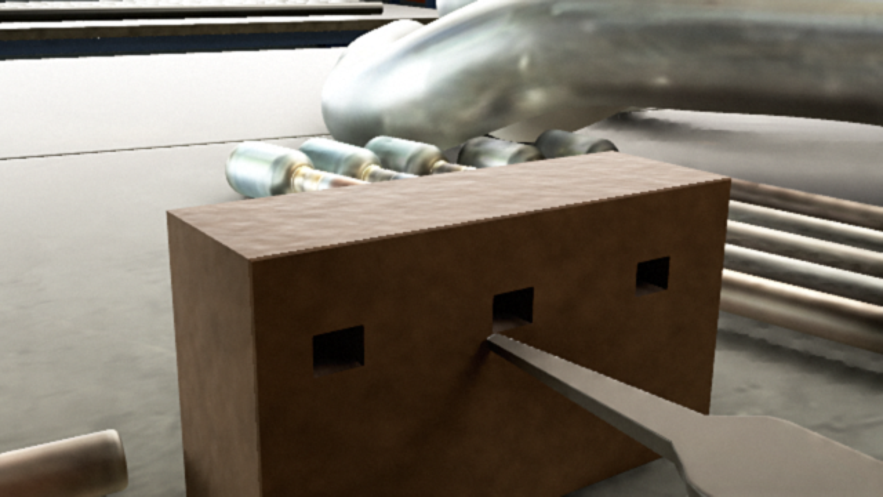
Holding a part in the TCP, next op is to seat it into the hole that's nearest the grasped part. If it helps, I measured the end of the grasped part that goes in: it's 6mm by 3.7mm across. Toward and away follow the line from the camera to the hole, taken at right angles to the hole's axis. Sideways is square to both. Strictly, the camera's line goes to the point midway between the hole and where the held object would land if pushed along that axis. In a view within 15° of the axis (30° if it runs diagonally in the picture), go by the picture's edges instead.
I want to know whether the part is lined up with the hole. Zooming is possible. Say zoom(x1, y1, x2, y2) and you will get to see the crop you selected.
zoom(390, 220, 600, 430)
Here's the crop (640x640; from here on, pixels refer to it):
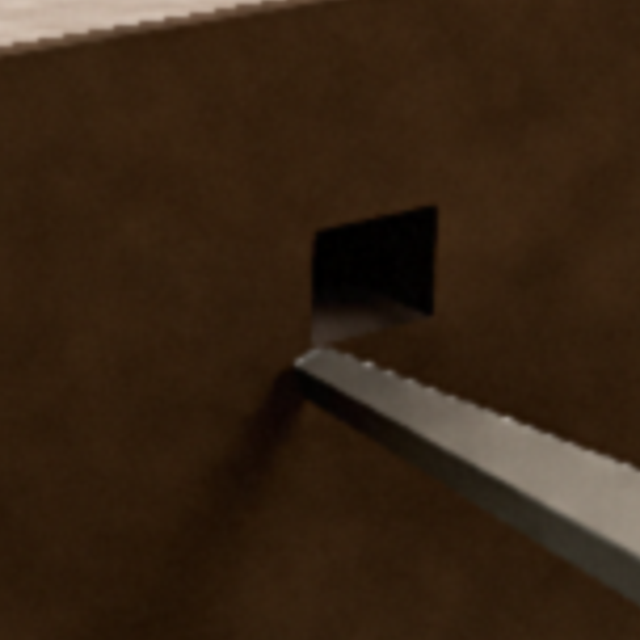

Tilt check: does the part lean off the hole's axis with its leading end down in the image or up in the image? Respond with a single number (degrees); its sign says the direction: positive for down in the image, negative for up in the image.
0

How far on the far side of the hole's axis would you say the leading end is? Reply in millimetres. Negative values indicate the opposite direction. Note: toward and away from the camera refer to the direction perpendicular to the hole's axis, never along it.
-2

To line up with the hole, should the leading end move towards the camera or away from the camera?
away

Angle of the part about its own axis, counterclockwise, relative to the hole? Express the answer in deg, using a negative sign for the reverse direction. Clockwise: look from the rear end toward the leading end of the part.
17

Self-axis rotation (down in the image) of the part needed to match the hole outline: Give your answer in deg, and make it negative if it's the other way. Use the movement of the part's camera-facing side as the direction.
-17
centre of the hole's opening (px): x=374, y=275
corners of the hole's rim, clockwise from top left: x=313, y=231, x=437, y=204, x=433, y=316, x=310, y=347
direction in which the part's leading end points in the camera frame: [-0.58, -0.23, 0.78]

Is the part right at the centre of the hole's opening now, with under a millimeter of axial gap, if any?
yes
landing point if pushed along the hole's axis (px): x=301, y=366
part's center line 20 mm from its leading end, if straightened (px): x=514, y=474
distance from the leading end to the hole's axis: 8 mm
